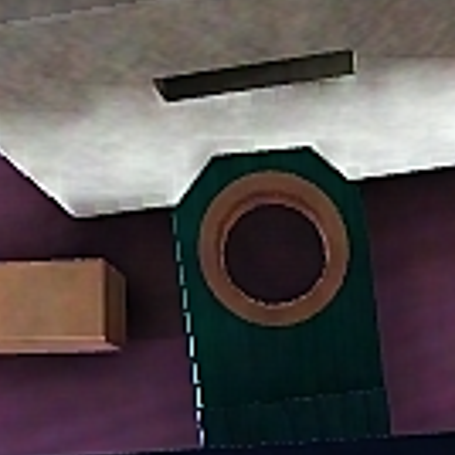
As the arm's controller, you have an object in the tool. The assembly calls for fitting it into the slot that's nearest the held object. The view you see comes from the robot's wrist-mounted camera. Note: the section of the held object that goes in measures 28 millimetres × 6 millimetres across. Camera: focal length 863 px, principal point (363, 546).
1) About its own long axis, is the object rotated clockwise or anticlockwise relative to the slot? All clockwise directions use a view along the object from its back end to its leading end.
clockwise
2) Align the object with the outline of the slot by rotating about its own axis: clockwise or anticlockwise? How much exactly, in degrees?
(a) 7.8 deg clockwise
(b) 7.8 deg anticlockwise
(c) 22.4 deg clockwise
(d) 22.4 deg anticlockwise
b
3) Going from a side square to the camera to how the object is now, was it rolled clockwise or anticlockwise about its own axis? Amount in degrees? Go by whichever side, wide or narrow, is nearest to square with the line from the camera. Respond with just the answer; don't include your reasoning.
clockwise, 0.2 deg
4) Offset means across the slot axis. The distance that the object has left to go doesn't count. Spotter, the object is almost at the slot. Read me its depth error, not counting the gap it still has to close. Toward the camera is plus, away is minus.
-3 mm
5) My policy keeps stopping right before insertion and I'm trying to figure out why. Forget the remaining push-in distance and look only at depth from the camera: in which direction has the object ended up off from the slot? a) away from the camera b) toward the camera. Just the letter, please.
a
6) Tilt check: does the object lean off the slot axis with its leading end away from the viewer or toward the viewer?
toward
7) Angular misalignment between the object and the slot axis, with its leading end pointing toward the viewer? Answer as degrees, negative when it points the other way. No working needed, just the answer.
6.0
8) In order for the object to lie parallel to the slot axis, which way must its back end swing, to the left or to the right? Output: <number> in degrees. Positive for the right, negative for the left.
-0.7
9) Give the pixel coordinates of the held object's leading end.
(262, 156)
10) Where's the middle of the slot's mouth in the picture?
(256, 76)
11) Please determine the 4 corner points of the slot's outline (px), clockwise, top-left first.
(151, 79), (353, 48), (357, 74), (165, 102)
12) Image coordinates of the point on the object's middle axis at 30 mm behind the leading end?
(287, 361)
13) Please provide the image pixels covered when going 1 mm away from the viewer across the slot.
3.6
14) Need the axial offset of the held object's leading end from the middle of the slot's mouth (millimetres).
10 mm
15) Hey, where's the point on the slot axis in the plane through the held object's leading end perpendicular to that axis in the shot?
(264, 147)
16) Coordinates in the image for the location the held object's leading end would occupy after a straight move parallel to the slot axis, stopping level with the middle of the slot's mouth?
(254, 87)
